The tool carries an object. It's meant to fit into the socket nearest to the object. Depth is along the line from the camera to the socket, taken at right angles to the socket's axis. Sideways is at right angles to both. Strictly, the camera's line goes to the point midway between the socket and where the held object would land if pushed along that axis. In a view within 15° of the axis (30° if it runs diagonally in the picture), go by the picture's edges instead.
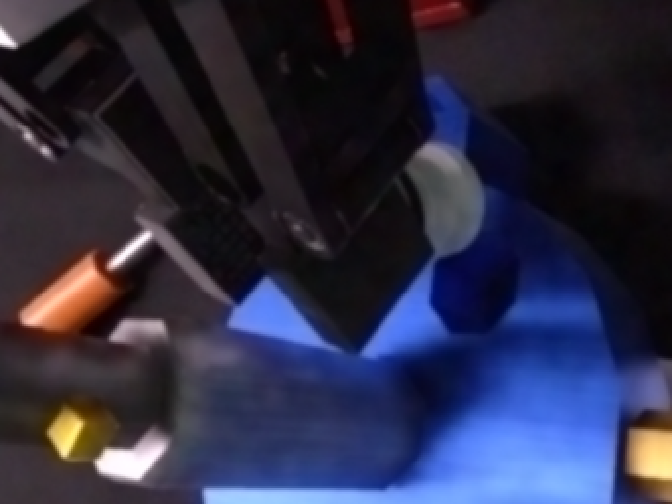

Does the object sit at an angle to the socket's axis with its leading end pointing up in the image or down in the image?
up
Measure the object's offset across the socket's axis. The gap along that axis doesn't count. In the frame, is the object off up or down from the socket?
up
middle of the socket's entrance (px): (472, 282)
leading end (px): (446, 197)
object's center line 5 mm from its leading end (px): (426, 202)
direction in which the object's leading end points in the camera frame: [0.61, -0.30, 0.73]
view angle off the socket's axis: 36.3°
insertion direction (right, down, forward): [0.54, 0.15, 0.83]
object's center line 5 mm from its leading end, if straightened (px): (428, 188)
